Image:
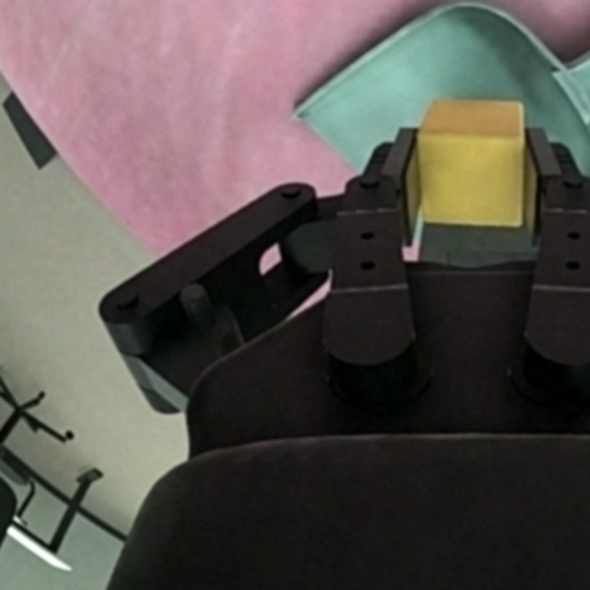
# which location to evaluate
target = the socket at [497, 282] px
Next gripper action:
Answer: Twist the held cube 5 deg anticlockwise, as seen from its back end. Move the held cube 0.0077 m to the right and 0.0209 m nearer to the camera. Then slide it straight in.
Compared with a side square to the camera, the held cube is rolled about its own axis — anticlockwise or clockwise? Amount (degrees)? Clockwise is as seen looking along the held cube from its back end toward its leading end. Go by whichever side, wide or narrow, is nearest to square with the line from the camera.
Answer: 4 deg clockwise
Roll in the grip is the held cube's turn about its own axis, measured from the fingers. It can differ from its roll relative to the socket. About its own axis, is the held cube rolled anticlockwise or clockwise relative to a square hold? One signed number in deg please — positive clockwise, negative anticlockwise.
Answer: +4
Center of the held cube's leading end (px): x=475, y=200
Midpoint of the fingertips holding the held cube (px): x=472, y=163
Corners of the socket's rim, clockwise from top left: x=446, y=251, x=542, y=250, x=557, y=317, x=442, y=319
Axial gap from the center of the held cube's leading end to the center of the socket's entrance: 0.0192 m
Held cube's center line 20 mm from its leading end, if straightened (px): x=475, y=148
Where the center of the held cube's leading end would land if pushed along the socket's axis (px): x=475, y=245
